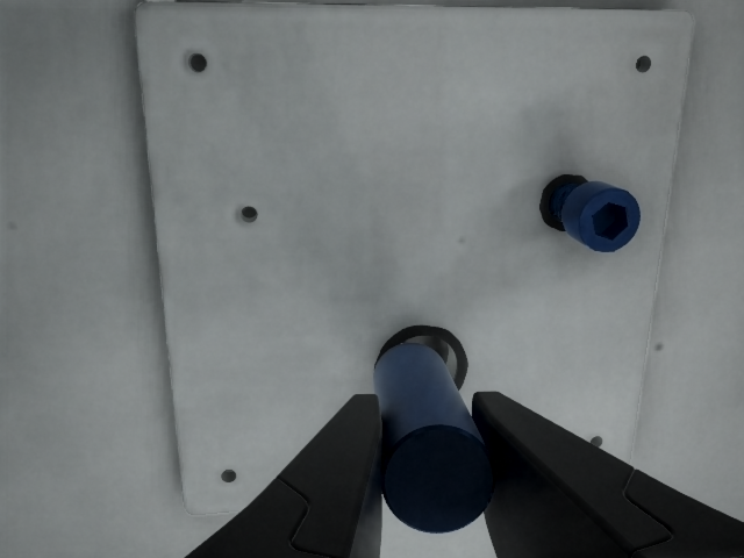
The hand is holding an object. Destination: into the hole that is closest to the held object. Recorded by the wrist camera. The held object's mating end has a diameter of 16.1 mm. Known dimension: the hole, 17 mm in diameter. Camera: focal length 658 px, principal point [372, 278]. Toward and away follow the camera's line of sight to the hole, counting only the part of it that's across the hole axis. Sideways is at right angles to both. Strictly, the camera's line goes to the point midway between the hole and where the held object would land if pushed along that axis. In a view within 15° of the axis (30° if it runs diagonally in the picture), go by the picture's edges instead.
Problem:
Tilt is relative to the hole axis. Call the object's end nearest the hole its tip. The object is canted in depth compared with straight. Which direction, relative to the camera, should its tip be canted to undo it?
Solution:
Toward the camera
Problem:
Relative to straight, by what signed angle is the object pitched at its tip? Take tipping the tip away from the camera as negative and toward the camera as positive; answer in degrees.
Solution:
-13°
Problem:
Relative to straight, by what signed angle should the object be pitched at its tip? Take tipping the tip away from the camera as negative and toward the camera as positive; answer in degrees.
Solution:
+13°
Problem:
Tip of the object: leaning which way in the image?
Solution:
Right
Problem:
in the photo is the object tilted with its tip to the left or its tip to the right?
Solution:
right
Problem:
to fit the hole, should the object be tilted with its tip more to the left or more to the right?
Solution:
left
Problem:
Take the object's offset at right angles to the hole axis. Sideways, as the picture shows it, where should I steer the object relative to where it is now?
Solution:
Further right
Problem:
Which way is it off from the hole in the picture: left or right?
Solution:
Left
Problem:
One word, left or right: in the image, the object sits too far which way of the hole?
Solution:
left
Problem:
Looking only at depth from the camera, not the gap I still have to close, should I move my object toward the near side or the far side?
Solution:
Toward the far side.
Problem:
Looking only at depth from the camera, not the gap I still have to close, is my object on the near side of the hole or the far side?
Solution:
It's on the near side.
